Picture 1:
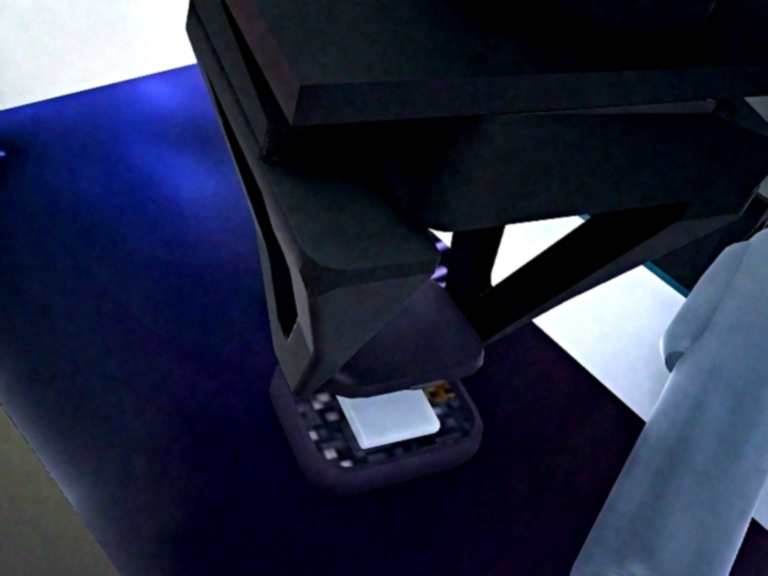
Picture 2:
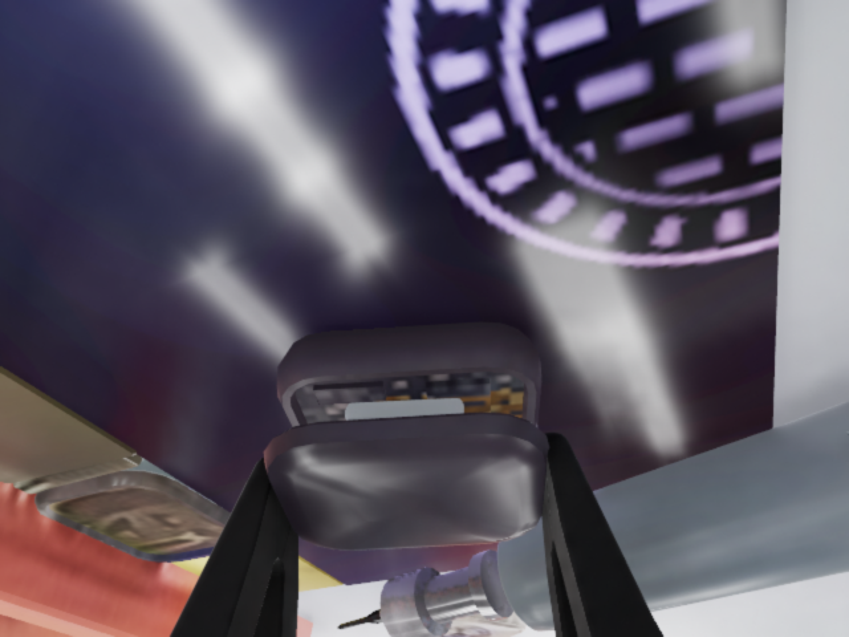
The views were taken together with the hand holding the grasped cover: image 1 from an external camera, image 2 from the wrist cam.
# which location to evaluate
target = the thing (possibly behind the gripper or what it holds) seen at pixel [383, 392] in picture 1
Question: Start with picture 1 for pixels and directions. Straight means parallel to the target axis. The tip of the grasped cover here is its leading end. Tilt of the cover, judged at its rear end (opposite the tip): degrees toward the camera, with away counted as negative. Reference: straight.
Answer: -5°
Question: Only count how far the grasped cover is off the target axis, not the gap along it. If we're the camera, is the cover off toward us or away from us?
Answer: away from us
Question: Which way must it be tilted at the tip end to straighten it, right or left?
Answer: left
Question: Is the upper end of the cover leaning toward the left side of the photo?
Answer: Yes
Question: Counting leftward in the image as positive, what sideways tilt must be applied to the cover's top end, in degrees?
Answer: -3°
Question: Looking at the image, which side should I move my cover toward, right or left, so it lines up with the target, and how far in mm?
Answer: Right, 4.4 mm
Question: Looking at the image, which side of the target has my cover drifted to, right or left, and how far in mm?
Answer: Left, 4.4 mm
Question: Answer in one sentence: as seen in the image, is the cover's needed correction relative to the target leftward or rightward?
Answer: Its needed correction is rightward.
